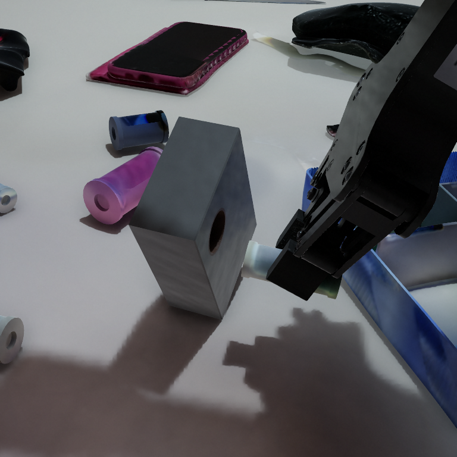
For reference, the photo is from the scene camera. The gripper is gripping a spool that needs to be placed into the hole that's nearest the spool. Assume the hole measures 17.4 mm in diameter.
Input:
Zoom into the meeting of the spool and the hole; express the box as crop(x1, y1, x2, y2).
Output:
crop(130, 140, 350, 360)
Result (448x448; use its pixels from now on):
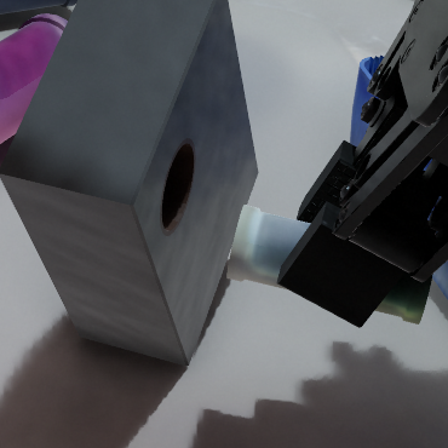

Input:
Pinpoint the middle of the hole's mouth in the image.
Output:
[178, 187]

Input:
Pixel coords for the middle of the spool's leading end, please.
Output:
[235, 241]

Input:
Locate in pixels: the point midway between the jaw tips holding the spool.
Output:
[328, 260]

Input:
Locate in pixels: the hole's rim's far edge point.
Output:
[190, 190]

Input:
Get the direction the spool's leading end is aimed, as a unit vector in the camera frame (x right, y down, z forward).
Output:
[-0.97, -0.23, 0.10]

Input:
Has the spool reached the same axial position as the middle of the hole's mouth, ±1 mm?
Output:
No

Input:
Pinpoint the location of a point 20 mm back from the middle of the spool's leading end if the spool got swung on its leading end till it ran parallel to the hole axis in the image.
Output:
[333, 265]

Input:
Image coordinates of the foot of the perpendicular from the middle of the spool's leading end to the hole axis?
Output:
[235, 200]

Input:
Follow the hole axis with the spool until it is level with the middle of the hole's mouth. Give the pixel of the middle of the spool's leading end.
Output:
[180, 227]

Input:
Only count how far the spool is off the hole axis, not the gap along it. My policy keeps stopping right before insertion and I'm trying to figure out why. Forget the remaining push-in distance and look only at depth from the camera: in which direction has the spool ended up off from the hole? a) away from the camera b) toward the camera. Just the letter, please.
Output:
a

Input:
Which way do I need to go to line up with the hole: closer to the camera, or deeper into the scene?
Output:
Closer to the camera.

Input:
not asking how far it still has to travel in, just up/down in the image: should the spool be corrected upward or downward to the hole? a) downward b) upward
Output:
b

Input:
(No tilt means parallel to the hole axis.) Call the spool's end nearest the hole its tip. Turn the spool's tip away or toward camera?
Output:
away

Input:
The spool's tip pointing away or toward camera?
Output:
toward
